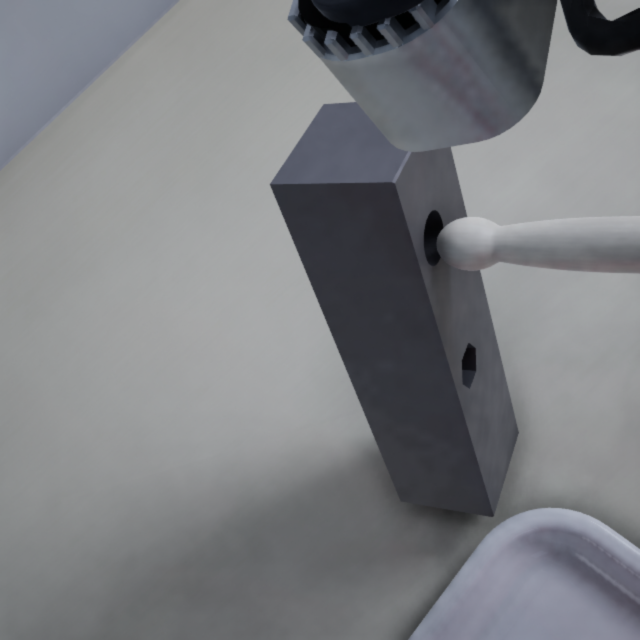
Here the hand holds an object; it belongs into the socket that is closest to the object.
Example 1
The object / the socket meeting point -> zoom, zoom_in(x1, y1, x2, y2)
zoom_in(400, 130, 620, 350)
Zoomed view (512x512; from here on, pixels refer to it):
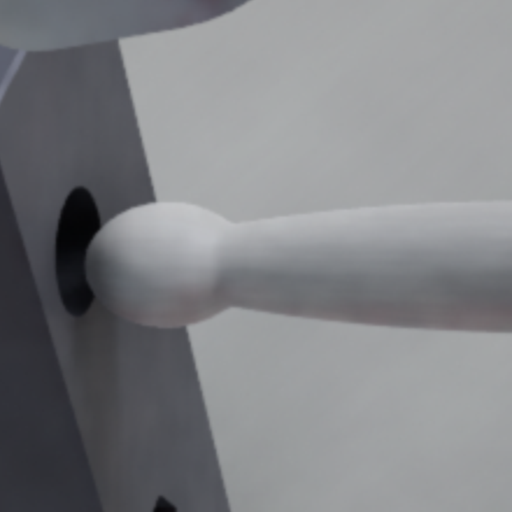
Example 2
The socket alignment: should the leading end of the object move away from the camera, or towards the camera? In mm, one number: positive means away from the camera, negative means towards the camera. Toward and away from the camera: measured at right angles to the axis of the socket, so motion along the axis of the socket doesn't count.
-3
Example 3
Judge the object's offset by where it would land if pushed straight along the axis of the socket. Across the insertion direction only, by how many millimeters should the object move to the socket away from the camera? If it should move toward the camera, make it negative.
-3 mm
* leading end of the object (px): (87, 264)
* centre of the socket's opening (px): (79, 252)
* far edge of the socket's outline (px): (102, 252)
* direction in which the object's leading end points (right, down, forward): [-0.88, -0.05, 0.48]
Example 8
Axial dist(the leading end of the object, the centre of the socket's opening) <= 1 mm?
yes
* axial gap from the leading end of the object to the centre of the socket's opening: 0 mm
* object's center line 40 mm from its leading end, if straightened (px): (430, 270)
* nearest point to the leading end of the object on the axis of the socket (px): (80, 252)
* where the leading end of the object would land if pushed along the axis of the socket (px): (86, 264)
